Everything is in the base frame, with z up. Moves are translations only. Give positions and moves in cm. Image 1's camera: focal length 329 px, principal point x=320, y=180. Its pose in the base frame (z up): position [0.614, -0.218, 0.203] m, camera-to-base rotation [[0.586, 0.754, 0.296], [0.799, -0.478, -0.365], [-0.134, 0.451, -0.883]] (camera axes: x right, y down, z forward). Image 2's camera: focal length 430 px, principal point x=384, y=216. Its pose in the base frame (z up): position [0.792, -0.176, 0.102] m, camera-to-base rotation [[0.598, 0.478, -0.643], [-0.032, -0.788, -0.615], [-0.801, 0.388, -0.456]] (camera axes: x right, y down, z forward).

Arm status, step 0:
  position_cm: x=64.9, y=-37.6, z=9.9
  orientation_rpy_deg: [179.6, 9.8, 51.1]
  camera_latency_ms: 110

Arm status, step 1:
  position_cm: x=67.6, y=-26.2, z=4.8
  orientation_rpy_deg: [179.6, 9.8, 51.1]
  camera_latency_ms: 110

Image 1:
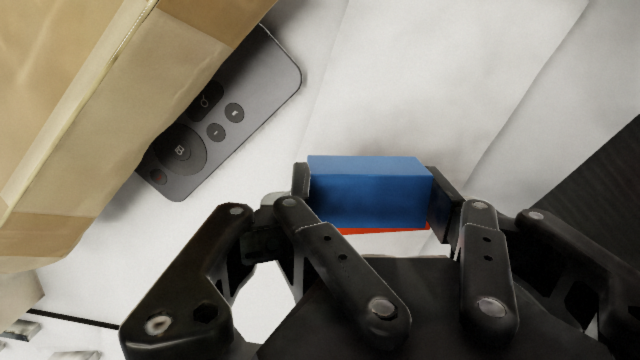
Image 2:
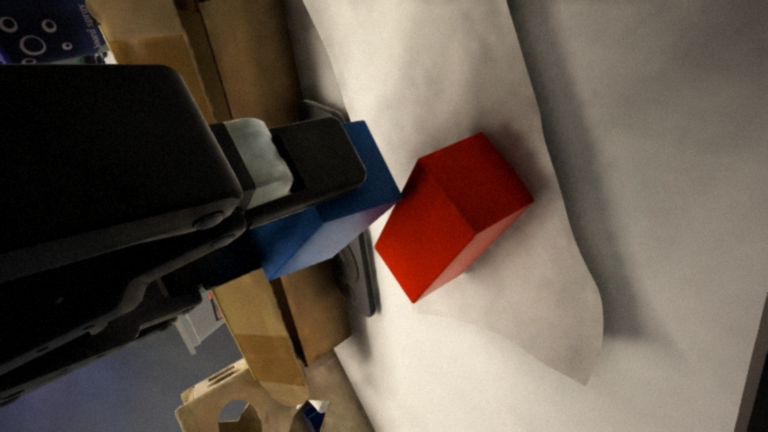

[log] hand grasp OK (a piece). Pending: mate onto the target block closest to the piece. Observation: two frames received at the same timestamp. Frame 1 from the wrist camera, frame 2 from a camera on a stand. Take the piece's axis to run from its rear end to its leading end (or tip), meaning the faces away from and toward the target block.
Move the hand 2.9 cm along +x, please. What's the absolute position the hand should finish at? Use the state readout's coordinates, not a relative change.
x=70.5, y=-26.2, z=4.8
